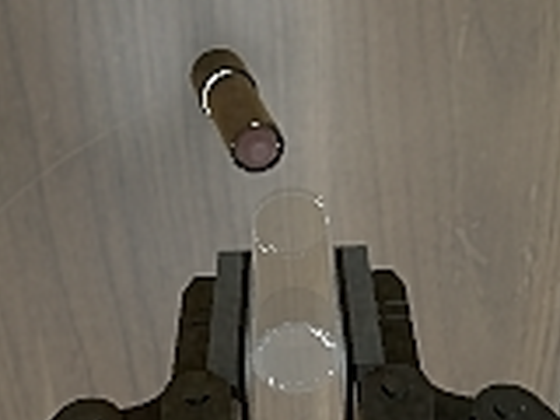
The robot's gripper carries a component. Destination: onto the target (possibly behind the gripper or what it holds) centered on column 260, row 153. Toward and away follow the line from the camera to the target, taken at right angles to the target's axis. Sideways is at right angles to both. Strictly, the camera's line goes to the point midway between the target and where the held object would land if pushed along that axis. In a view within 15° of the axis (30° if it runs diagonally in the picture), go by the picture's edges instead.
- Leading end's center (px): [291, 219]
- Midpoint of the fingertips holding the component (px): [295, 304]
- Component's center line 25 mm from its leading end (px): [293, 279]
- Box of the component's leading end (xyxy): [252, 186, 329, 251]
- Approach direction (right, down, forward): [-0.21, -0.46, 0.86]
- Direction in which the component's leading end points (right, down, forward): [0.01, -0.50, 0.86]
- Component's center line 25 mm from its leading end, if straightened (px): [319, 273]
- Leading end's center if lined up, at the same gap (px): [290, 208]
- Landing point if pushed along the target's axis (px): [261, 163]
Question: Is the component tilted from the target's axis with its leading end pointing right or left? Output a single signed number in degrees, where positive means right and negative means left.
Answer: +13
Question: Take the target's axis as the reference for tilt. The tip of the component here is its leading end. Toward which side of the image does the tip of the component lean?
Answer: Right
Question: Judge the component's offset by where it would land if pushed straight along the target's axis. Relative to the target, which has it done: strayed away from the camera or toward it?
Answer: away
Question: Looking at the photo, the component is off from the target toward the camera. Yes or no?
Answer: No
